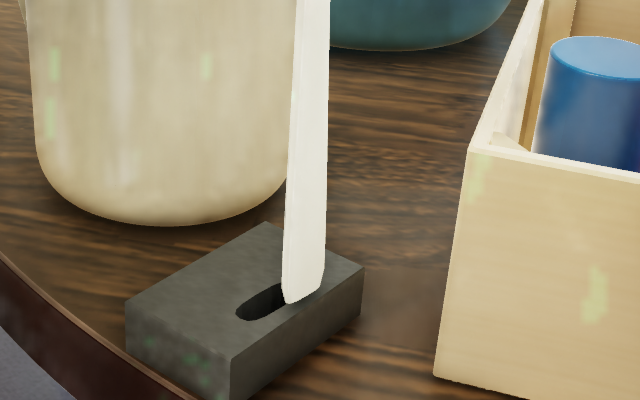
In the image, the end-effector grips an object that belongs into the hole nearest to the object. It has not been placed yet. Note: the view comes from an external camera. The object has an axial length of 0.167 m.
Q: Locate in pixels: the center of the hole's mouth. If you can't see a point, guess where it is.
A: [269, 300]
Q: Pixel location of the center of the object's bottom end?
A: [302, 293]
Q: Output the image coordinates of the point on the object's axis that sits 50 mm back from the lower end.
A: [310, 91]
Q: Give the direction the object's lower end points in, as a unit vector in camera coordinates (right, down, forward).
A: [-0.04, 0.91, 0.41]
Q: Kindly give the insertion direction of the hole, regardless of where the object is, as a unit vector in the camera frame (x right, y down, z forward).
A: [-0.07, 0.87, 0.49]
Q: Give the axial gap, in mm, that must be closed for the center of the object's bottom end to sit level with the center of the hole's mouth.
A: 2 mm
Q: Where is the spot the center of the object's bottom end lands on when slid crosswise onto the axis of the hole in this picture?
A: [269, 294]
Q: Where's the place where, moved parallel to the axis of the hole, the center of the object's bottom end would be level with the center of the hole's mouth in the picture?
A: [302, 299]
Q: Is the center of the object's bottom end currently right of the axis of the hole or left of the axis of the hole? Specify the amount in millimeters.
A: right, 8 mm
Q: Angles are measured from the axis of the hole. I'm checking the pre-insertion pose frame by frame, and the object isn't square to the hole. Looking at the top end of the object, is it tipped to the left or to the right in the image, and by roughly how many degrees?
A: To the left, about 2°
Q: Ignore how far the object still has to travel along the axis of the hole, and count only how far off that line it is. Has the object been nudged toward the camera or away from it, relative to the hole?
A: Away from it
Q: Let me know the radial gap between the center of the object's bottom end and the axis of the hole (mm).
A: 8 mm
